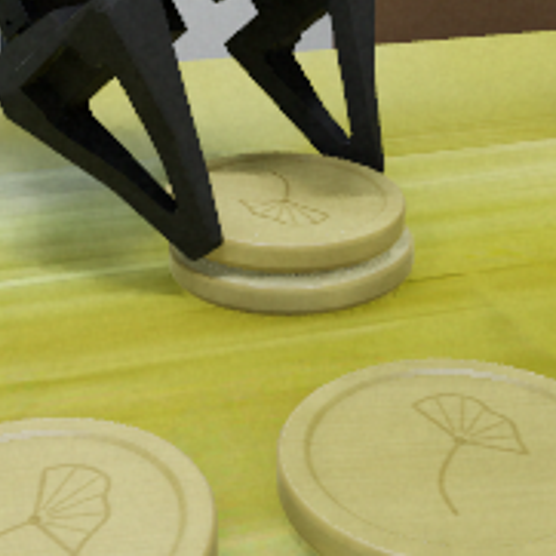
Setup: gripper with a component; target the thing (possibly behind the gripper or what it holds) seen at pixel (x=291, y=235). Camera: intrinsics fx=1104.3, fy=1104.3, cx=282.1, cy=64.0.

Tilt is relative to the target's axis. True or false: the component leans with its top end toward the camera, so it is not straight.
True

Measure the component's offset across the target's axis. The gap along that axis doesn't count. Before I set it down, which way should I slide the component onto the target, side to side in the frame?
Right

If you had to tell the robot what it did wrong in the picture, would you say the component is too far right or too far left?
I'd say it's too far left.

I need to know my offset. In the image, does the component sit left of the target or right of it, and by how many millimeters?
Left of it, 2.2 mm

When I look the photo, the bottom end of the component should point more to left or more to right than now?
right
